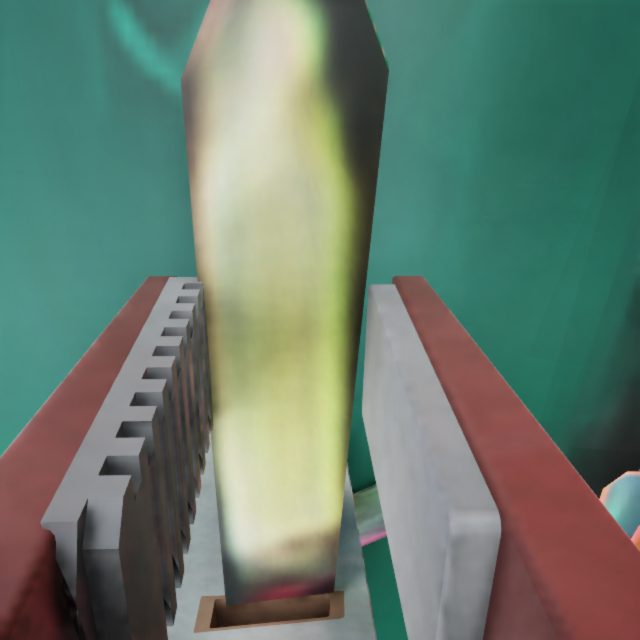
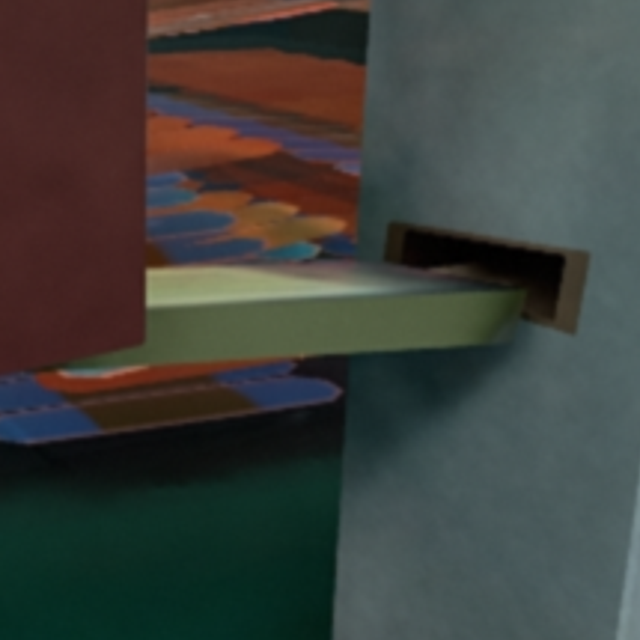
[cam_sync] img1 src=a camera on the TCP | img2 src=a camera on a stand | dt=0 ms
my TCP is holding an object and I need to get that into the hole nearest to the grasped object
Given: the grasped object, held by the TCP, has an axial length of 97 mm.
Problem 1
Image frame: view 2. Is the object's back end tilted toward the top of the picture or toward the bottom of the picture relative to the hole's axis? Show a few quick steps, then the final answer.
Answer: Leading end at (447, 294)
20 mm back along its center line: (257, 302)
If it were straight, that would be at (255, 325)
The difference has a component of 22.8 px toward the top of the picture
At about 12.34 px/mm, that's 22.8 / 12.34 = 1.8 mm
Its back end leans asin(1.8 / 20) = 5° that way, so its leading end points toward the bottom of the picture
Answer: Up
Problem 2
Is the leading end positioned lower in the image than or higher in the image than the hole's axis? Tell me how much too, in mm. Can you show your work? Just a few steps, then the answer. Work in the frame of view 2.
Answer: Leading end at (447, 294), hole at (475, 265)
Gap along the axis ≈ 1.5 mm
Pushed straight in, it lands at (460, 291)
Its miss has a component of 23.3 px toward the bottom of the picture
Scale that way ≈ 11.58 px/mm
Offset = 23.3 / 11.58 = 2.0 mm
Answer: Lower, 2.0 mm
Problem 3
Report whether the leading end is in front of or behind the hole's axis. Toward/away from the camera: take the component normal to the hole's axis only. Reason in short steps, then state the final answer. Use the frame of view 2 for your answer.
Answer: View 2: leading end at (447, 294), hole at (475, 265)
View 1: leading end at (281, 590), hole at (271, 610)
Let g be the gap along the axis, d the offset away from view 2's camera, and s the offset downward in view 2
s ≈ 2.0 mm
In view 2 it looks 2.7 mm out along the axis: 0.74 g + 0.67 d - 0.01 s = 2.7
In view 1 it looks 1.7 mm across the axis (right is positive): 0.96 d - 0.29 s = 1.7
Solving: g = 1.5 mm, d = 2.4 mm
Answer: Behind
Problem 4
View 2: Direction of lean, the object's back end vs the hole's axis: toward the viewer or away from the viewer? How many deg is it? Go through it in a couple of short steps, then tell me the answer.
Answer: If it were straight, the object would be seen about 49° from end-on
It's seen about 48° from end-on
Its back end leans 49 - 48 = 1° toward the viewer, so its leading end points away from the viewer
Answer: Toward, 1°
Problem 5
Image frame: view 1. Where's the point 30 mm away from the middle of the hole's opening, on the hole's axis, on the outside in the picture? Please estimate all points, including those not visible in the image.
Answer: (269, 466)
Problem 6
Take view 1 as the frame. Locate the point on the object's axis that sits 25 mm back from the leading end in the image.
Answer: (280, 484)
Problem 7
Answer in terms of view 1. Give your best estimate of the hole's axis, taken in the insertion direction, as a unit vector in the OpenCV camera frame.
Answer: [-0.02, 0.90, 0.44]
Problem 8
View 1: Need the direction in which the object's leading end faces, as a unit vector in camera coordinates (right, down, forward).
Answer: [-0.03, 0.85, 0.53]
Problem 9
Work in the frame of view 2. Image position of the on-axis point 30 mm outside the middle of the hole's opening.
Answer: (176, 312)
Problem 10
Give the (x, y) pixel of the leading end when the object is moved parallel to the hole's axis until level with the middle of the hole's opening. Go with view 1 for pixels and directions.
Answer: (281, 596)
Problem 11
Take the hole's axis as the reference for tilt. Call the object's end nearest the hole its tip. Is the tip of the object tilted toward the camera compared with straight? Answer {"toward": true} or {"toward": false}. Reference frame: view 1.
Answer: {"toward": false}
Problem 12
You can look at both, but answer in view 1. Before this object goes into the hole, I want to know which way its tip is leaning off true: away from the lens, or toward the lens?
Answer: Away from the lens
